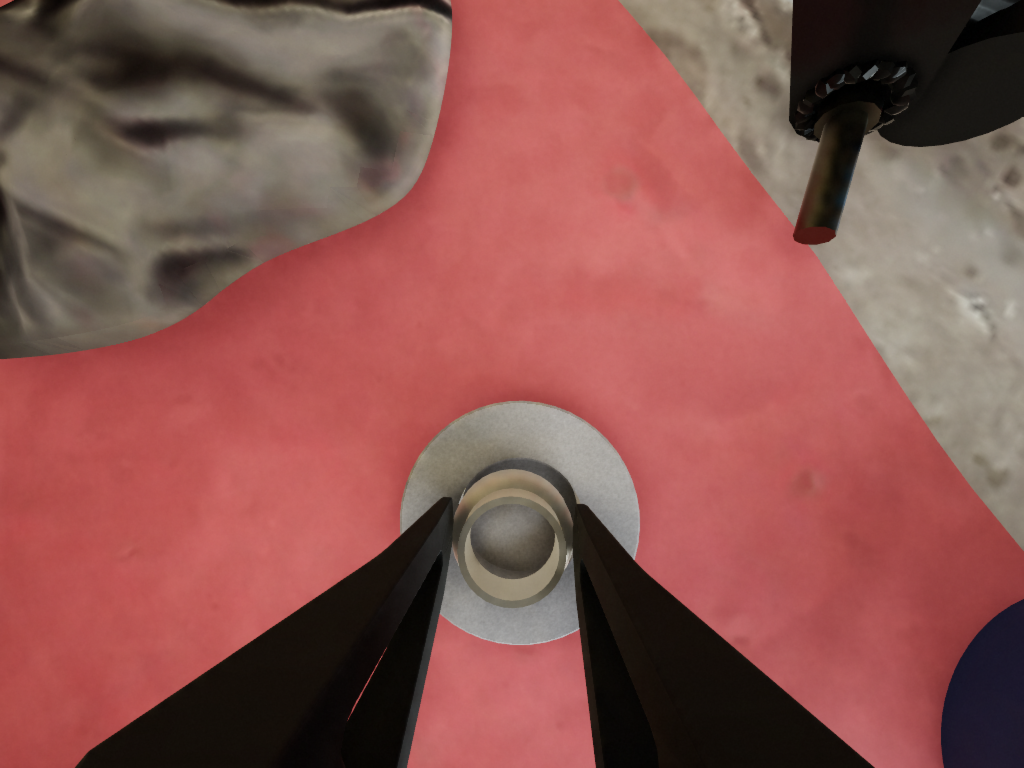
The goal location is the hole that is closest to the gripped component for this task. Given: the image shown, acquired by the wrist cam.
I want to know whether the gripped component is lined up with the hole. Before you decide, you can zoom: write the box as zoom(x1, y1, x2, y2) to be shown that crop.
zoom(440, 360, 720, 640)
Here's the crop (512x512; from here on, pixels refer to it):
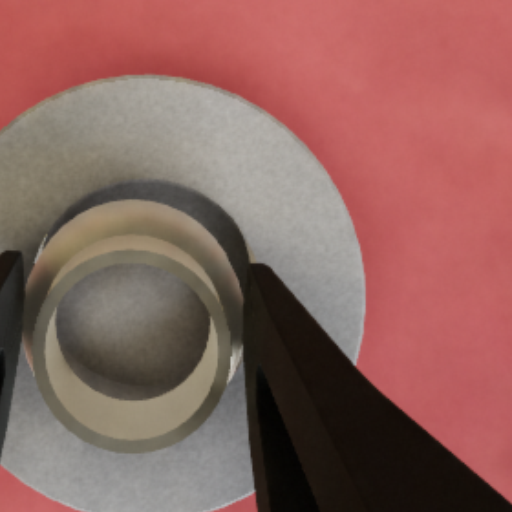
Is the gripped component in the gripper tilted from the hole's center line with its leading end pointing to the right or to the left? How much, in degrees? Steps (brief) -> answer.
Leading end at [133, 307]
10 mm back along its center line: [132, 329]
If it were straight, that would be at [132, 329]
The difference has a component of 0.6 px to the left
At about 6.17 px/mm, that's 0.6 / 6.17 = 0.1 mm
Its rear end leans asin(0.1 / 10) = 1° that way, so its leading end points to the right
Answer: 1 degree right
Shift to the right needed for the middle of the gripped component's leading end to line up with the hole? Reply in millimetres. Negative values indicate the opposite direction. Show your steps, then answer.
Leading end at [133, 307], hole at [145, 295]
Gap along the axis ≈ 4.7 mm
Pushed straight in, it lands at [133, 298]
Its miss has a component of 12.1 px to the left
Scale that way ≈ 5.41 px/mm
Offset = 12.1 / 5.41 = 2.2 mm
Answer: 2.2
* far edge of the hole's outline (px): [146, 414]
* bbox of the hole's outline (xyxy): [30, 178, 261, 414]
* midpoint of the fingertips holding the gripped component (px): [134, 285]
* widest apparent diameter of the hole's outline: 237 px
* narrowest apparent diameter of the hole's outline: 230 px
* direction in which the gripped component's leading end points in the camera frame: [0.02, 0.05, 1.00]
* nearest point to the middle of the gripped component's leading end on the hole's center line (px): [145, 304]
